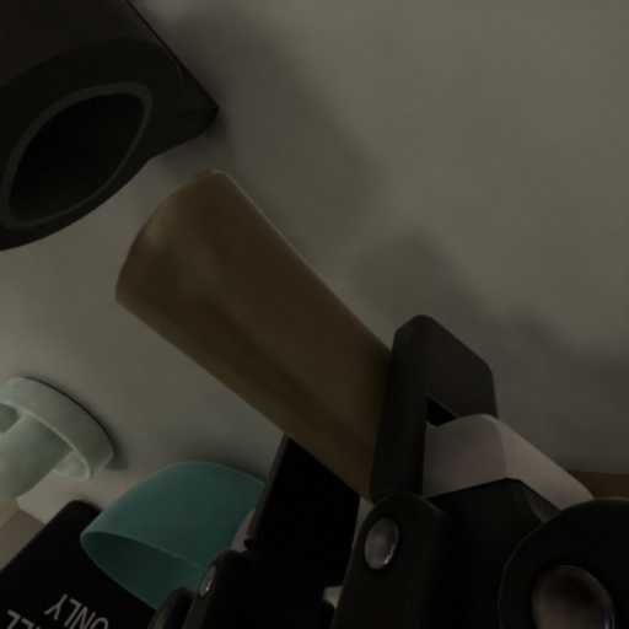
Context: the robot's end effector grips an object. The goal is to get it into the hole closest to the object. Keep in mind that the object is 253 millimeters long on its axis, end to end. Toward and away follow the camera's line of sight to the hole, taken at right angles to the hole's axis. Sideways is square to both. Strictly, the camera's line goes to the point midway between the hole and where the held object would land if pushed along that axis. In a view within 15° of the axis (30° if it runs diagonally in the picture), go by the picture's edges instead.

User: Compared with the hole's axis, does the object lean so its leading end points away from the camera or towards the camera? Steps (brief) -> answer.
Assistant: If it were straight, the object would be seen about 80° from end-on
It's seen about 74° from end-on
Its back end leans 80 - 74 = 6° towards the camera, so its leading end points away from the camera
Answer: away
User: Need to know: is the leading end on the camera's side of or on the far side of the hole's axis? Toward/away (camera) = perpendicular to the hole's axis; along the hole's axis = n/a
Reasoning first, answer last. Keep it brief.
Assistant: Leading end at [165, 233], hole at [80, 161]
Gap along the axis ≈ 25.0 mm
Pushed straight in, it lands at [57, 125]
Its miss has a component of 42.5 px towards the camera
Scale that way ≈ 2.7 px/mm
Offset = 42.5 / 2.7 = 15.7 mm
Answer: camera's side
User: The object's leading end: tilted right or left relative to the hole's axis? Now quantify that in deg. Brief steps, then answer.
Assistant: Leading end at [165, 233]
50 mm back along its center line: [350, 399]
If it were straight, that would be at [333, 403]
The difference has a component of 14.6 px right
At about 4.6 px/mm, that's 14.6 / 4.6 = 3.2 mm
Its back end leans asin(3.2 / 50) = 4° that way, so its leading end points left
Answer: left, 4°
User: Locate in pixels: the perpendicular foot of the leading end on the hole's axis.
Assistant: [167, 248]
